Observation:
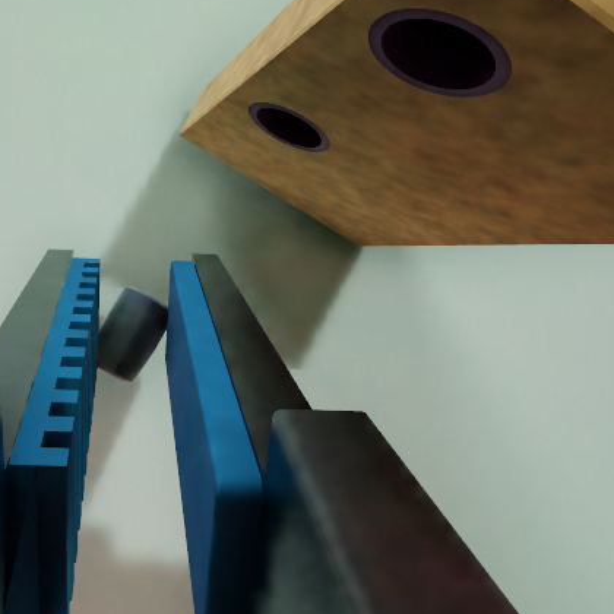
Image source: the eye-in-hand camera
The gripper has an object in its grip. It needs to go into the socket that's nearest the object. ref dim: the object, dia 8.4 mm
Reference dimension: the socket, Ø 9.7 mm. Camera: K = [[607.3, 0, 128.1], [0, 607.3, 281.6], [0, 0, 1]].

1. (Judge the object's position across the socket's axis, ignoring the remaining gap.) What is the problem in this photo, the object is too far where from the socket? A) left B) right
A
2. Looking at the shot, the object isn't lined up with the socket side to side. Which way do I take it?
Right
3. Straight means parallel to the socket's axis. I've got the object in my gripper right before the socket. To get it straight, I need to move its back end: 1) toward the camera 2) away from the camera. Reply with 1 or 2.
2
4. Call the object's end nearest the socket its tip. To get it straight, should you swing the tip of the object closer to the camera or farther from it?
closer
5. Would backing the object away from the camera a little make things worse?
Yes
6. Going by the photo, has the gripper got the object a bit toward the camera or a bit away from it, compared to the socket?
A bit away from the camera, 6 mm.
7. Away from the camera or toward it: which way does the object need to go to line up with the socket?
toward
